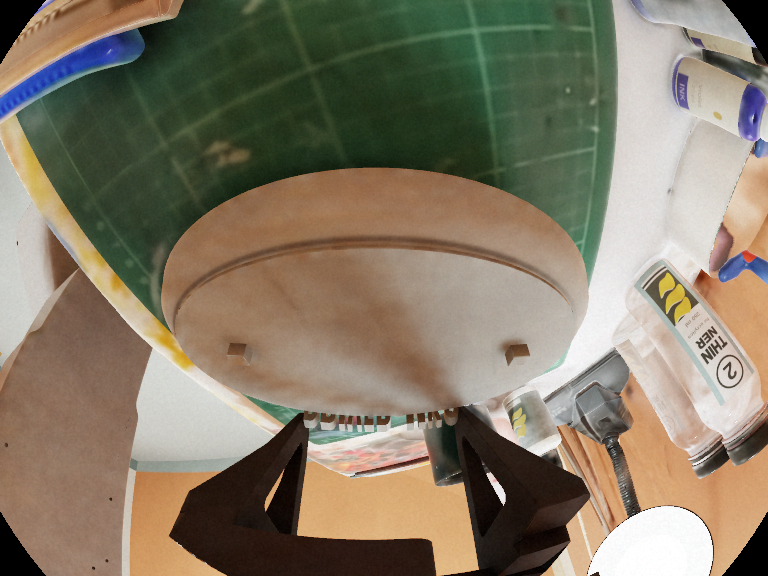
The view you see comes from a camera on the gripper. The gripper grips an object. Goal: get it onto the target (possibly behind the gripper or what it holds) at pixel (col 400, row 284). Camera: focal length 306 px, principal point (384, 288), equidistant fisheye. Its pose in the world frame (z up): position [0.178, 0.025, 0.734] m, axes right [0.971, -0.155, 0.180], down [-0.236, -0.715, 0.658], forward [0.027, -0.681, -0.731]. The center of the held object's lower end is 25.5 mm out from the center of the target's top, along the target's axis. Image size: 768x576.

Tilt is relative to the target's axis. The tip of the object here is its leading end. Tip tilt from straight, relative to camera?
4° toward the camera.

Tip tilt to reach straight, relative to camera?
4° away from the camera.

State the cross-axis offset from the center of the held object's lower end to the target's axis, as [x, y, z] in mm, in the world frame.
[14.7, -5.2, 0.0]

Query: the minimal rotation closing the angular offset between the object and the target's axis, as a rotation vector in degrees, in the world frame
[-5, 10, 0]

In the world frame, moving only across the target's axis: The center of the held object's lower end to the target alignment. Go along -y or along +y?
-y

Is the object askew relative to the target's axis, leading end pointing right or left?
right

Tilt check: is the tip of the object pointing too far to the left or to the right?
right

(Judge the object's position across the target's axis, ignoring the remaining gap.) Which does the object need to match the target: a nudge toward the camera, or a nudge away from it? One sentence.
It needs a nudge away from the camera.

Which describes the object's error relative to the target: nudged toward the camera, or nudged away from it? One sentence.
It's nudged toward the camera.

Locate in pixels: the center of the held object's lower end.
(373, 331)

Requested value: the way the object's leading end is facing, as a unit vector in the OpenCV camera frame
[-0.02, -0.75, 0.67]

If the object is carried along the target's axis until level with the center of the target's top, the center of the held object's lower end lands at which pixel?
(363, 283)
